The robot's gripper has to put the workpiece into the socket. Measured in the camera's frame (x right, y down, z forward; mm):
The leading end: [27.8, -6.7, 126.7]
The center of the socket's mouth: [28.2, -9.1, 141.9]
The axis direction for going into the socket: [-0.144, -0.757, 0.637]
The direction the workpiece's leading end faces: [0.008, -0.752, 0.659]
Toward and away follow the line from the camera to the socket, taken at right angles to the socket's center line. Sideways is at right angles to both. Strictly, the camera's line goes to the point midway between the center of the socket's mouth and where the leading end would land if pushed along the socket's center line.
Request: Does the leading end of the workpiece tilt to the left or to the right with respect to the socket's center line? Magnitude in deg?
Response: 7.6° right

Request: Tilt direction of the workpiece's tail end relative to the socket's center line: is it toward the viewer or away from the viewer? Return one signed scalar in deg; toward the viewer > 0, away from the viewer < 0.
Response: 4.5

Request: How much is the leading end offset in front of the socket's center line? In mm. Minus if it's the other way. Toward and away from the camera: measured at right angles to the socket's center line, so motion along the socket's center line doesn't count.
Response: 10.1
